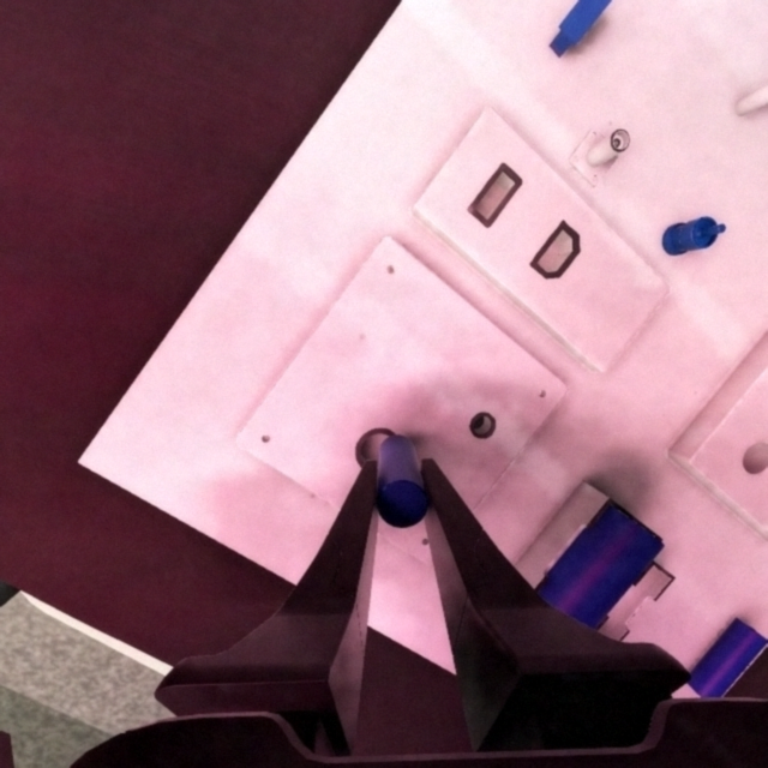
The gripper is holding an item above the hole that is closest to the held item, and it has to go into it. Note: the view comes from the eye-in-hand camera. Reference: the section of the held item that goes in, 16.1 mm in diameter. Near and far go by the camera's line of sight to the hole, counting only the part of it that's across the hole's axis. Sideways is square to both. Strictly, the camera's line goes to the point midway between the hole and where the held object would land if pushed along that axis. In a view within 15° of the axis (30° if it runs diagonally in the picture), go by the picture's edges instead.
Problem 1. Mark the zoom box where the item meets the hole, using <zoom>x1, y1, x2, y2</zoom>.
<zoom>330, 400, 450, 520</zoom>
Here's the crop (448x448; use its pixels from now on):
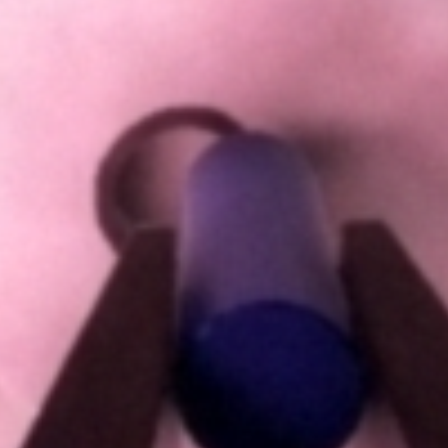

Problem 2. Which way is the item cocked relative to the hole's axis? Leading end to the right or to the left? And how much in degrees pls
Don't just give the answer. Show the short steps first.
Leading end at [250, 194]
30 mm back along its center line: [260, 295]
If it were straight, that would be at [299, 301]
The difference has a component of 34.4 px to the left
At about 10.23 px/mm, that's 34.4 / 10.23 = 3.4 mm
Its back end leans asin(3.4 / 30) = 7° that way, so its leading end points to the right
Answer: Right, 7°

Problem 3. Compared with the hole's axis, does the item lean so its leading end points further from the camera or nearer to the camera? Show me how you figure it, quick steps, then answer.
If it were straight, the item would be seen about 22° from end-on
It's seen about 19° from end-on
Its back end leans 22 - 19 = 3° nearer to the camera, so its leading end points further from the camera
Answer: Further

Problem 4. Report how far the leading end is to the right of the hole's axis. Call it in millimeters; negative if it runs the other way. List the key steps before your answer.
Leading end at [250, 194], hole at [184, 195]
Gap along the axis ≈ 3.1 mm
Pushed straight in, it lands at [246, 185]
Its miss has a component of 62.0 px to the right
Scale that way ≈ 8.22 px/mm
Offset = 62.0 / 8.22 = 7.5 mm
Answer: 7.5
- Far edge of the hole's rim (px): [208, 256]
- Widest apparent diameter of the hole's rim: 141 px
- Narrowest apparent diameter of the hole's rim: 132 px
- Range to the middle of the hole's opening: 16.6 cm
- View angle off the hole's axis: 21°
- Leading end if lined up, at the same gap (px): [187, 204]
